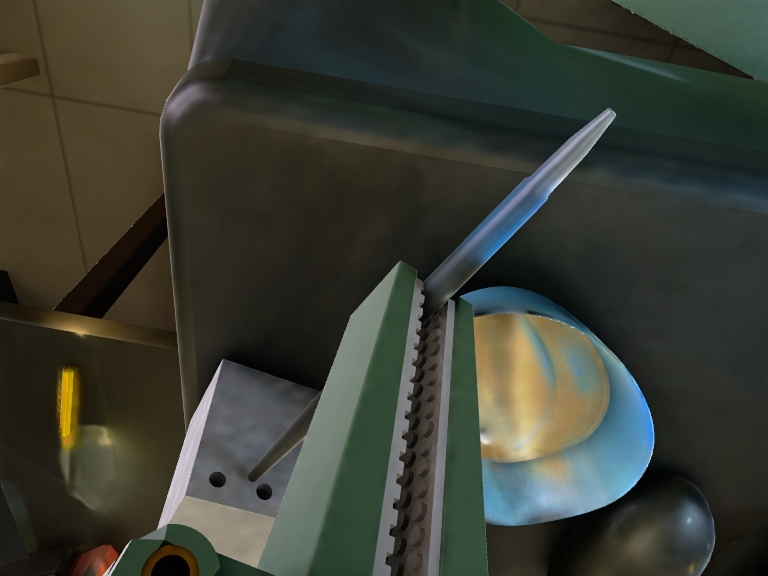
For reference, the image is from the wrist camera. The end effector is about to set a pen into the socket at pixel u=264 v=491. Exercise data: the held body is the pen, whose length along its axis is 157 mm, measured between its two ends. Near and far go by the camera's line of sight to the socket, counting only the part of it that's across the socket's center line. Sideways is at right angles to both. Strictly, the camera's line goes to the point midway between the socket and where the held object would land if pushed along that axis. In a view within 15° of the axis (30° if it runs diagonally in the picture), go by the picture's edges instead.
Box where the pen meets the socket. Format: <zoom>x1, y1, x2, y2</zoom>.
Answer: <zoom>200, 430, 300, 530</zoom>
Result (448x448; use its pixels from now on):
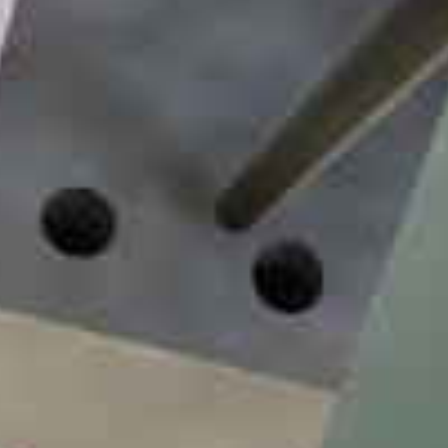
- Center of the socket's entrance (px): (288, 277)
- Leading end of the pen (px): (233, 213)
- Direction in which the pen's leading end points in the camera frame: [-0.54, 0.61, 0.58]
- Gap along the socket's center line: 1.4 mm
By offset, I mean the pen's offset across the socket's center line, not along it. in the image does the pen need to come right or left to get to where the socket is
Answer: right
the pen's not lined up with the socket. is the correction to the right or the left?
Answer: to the right
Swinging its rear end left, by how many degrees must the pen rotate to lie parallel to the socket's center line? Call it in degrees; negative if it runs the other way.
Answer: +6
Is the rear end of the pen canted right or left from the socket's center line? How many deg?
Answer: Right, 6°
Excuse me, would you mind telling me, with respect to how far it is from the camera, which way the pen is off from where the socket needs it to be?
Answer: Too far from the camera
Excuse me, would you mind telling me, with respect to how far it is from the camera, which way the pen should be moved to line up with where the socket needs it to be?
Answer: Nearer the camera
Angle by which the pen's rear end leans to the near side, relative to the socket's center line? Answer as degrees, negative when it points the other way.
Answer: +4
